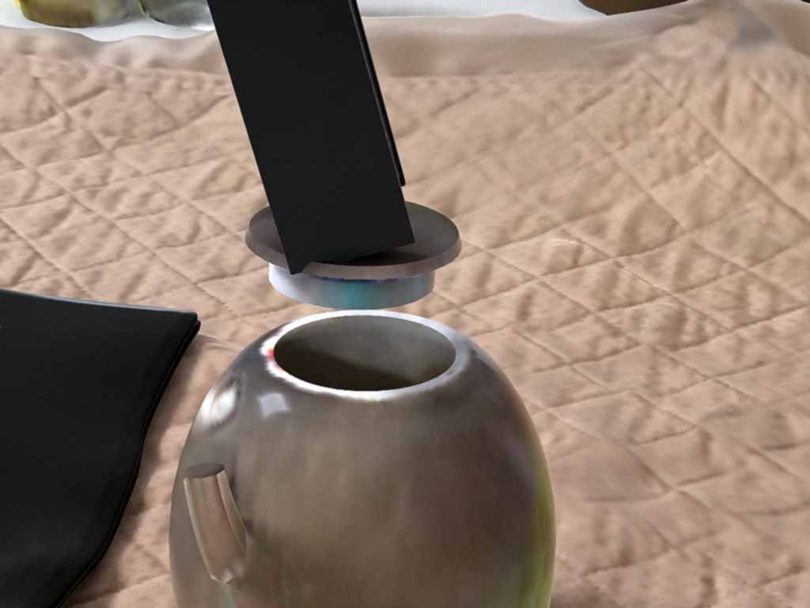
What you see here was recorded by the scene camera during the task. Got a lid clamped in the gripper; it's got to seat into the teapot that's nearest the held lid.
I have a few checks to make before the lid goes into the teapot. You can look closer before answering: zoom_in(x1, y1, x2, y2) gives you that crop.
zoom_in(170, 90, 580, 500)
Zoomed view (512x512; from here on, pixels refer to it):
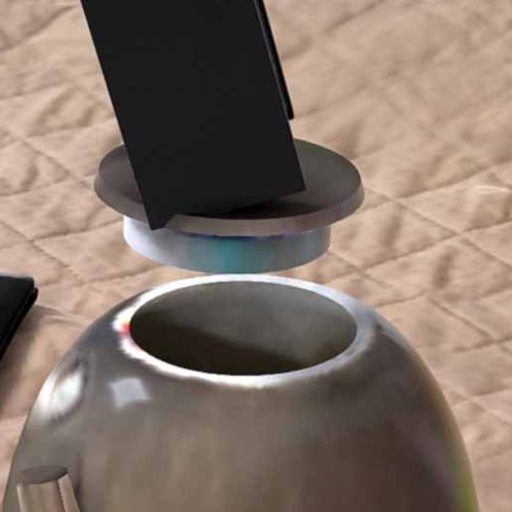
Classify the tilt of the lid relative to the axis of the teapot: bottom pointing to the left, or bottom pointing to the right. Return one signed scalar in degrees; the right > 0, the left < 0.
-2
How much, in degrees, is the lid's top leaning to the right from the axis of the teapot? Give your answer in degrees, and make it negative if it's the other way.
2
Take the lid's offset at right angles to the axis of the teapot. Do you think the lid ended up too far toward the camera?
Yes
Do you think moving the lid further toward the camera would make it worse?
Yes
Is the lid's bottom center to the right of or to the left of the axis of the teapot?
Left
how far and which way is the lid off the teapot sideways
2.9 mm left
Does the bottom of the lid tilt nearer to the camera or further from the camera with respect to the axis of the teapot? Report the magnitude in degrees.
2° nearer
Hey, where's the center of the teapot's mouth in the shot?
(243, 326)
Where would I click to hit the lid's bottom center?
(227, 235)
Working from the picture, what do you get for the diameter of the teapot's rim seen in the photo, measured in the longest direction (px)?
229
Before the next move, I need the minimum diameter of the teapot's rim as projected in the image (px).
95
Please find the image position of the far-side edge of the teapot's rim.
(243, 280)
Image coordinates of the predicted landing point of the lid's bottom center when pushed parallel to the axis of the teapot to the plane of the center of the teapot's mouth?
(226, 333)
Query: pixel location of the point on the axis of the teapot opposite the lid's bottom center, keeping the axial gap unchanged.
(244, 228)
